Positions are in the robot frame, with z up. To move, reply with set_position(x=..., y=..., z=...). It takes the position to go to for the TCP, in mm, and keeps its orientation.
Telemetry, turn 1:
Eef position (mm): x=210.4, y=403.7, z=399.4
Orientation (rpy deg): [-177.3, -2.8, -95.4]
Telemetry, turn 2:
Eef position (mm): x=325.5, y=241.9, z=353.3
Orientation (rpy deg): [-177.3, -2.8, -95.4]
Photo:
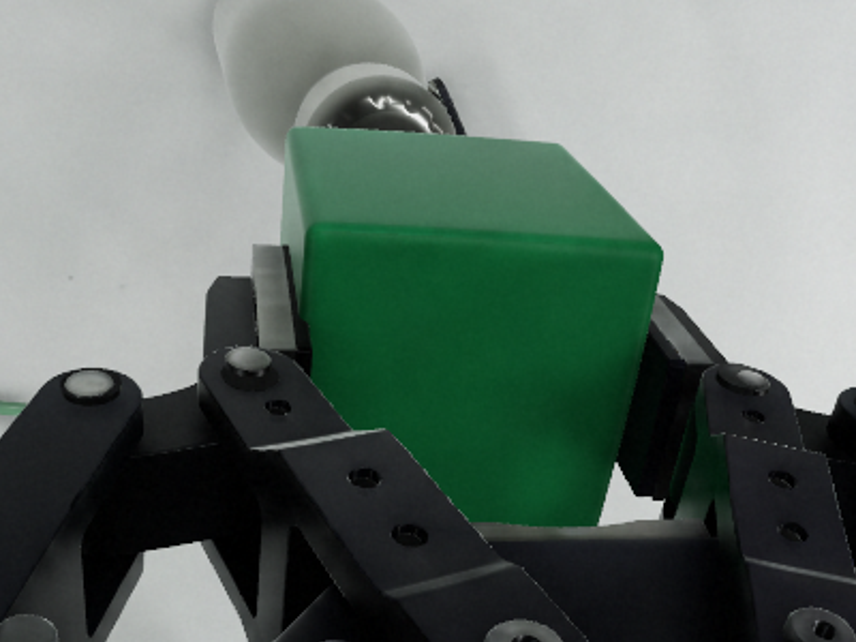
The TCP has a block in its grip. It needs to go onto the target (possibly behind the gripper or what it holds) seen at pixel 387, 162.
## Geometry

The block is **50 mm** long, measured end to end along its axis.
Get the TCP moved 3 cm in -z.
set_position(x=325.5, y=241.9, z=323.3)

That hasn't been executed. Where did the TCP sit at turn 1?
x=210.4, y=403.7, z=399.4
